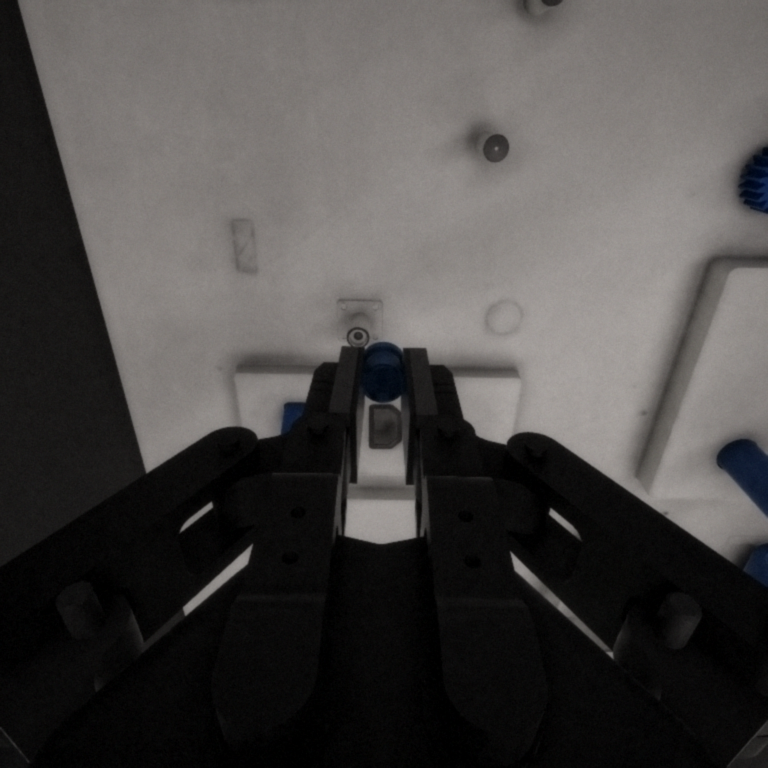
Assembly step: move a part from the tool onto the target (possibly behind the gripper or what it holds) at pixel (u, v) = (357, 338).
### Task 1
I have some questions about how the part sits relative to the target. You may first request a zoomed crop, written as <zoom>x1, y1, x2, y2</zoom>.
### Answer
<zoom>300, 280, 440, 420</zoom>
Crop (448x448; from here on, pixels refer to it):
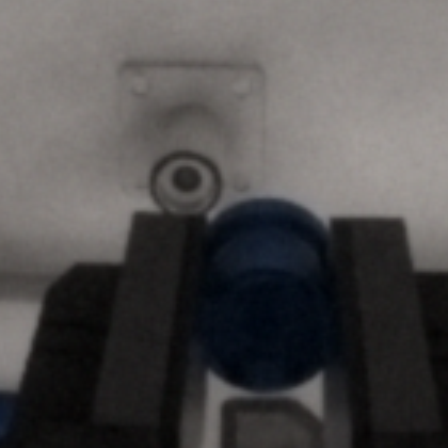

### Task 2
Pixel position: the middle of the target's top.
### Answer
(185, 187)

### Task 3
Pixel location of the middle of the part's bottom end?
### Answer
(266, 260)

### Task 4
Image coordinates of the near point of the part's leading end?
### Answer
(271, 194)

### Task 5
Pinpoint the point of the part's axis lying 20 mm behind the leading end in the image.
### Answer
(264, 361)

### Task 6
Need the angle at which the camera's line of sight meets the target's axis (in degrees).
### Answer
24.5°

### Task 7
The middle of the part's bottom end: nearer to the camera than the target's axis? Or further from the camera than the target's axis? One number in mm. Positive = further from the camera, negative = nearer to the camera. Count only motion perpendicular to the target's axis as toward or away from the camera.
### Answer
-3.7

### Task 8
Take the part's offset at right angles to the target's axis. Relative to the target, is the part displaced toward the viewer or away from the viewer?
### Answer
Toward the viewer

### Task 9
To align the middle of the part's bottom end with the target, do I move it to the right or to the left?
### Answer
left

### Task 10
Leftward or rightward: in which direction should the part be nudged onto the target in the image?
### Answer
Leftward

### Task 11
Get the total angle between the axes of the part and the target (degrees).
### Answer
0.3°
